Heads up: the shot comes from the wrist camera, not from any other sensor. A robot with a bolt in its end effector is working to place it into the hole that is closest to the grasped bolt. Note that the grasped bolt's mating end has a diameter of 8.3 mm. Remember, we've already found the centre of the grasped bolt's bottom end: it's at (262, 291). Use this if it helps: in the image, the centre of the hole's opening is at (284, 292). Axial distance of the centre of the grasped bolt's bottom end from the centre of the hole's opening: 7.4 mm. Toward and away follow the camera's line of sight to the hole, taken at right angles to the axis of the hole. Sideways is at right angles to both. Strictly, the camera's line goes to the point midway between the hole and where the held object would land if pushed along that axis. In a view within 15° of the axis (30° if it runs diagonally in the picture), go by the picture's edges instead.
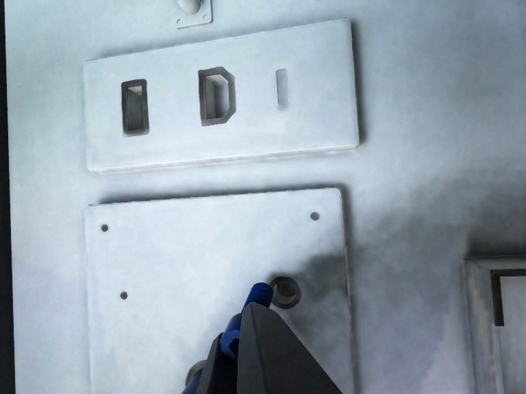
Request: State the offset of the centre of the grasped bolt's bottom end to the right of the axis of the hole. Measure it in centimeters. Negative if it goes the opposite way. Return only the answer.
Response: -0.7
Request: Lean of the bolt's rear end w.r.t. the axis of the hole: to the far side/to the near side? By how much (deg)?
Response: Far side, 17°
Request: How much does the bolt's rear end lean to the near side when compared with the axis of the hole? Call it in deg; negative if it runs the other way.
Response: -17
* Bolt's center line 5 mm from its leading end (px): (259, 299)
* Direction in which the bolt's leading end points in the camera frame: [0.21, -0.30, 0.93]
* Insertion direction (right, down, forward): [0.19, 0.03, 0.98]
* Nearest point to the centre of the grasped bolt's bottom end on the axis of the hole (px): (281, 298)
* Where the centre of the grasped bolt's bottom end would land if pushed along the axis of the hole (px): (266, 286)
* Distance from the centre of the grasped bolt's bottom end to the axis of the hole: 0.7 cm
